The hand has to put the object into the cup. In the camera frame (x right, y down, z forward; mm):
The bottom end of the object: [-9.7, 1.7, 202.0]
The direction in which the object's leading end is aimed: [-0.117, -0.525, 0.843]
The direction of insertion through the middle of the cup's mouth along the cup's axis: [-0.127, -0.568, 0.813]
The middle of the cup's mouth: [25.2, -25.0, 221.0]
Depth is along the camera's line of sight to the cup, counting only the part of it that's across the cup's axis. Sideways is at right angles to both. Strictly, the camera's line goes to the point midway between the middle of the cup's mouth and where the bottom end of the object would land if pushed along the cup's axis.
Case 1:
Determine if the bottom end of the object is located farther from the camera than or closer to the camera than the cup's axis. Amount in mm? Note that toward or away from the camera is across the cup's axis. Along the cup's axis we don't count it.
0 mm
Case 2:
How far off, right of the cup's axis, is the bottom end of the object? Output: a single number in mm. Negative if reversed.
-40
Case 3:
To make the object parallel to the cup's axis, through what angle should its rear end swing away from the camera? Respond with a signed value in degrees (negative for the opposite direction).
+3
